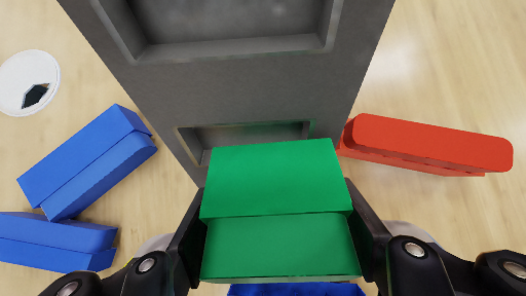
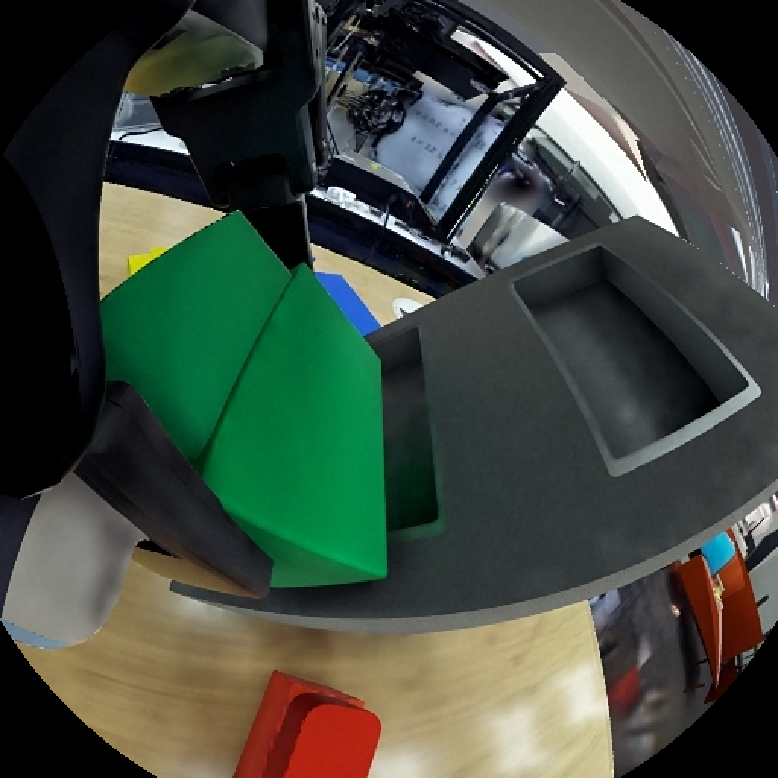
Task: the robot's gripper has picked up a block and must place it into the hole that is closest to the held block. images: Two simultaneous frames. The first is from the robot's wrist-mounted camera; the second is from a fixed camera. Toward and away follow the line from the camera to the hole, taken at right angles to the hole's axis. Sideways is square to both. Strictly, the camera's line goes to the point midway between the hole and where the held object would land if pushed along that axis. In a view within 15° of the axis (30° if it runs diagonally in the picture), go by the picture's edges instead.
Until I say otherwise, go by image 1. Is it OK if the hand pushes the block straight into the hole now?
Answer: Not yet. Roll the block 3° clockwise, as seen from its back end. Move the block 14.6 mm to the left and 6.7 mm toward the viewer. Then slide it straight in.
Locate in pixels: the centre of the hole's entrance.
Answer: (247, 146)
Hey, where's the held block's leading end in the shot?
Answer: (272, 159)
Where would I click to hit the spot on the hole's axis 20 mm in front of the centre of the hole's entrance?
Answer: (245, 177)
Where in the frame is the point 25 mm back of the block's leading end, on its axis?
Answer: (274, 199)
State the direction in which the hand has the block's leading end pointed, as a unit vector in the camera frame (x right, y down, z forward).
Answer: [-0.01, -0.78, 0.63]
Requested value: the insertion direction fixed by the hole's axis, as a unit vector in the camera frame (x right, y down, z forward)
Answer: [-0.01, -0.79, 0.62]
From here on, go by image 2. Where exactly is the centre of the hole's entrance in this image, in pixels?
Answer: (368, 419)
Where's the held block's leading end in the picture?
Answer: (331, 461)
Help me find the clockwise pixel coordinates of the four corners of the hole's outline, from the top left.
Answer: (334, 367), (418, 325), (438, 520), (303, 544)
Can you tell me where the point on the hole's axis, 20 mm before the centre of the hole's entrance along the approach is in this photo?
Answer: (323, 373)
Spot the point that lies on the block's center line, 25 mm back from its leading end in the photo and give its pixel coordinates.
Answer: (259, 402)
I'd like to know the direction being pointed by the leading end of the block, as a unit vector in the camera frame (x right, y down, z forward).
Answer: [0.50, 0.62, 0.60]
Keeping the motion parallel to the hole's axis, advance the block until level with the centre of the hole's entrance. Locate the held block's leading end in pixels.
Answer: (341, 469)
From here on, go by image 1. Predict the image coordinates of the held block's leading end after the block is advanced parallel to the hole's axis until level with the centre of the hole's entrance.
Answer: (271, 153)
